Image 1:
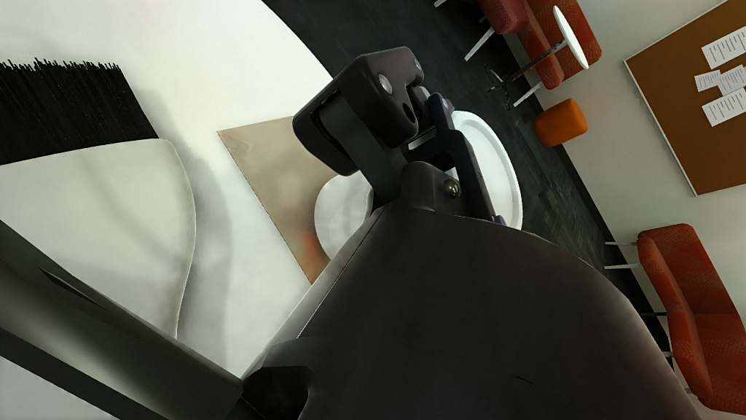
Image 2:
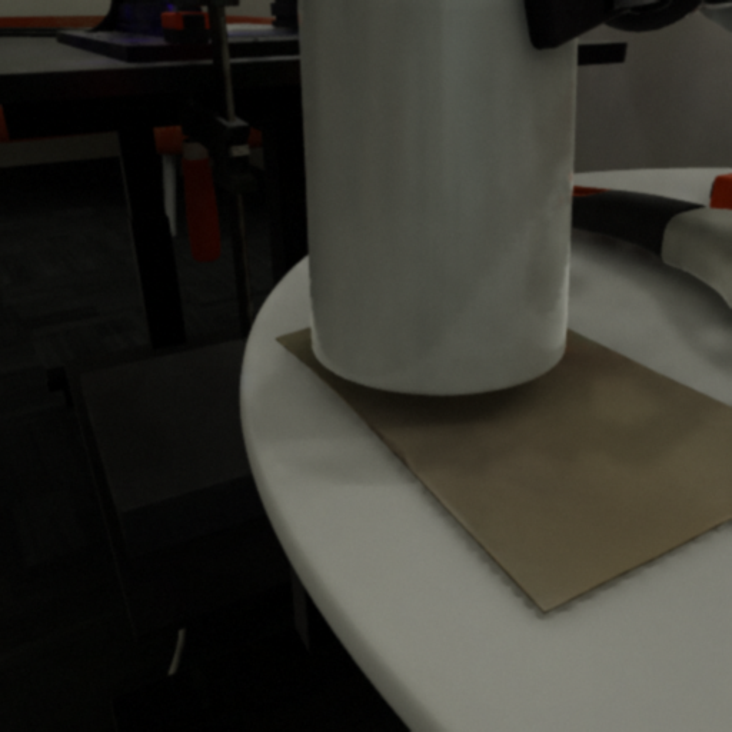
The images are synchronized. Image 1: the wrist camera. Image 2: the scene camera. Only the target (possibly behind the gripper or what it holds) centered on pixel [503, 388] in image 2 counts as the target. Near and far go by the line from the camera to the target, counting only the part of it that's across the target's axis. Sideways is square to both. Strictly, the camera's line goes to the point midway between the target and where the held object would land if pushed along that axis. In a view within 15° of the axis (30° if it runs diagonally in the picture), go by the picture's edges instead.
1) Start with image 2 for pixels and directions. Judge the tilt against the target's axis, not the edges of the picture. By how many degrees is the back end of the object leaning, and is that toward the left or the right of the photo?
2°, toward the left.
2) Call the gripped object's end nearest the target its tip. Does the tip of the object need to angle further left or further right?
Further left
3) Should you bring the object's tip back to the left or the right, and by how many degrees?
The left, 2°
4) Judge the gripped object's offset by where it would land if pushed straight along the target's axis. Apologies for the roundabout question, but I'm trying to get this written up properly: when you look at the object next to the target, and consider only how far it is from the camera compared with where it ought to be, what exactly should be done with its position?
Move it closer to the camera
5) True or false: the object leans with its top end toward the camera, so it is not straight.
False
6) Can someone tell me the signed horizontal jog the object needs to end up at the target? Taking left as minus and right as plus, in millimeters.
+24.7 mm
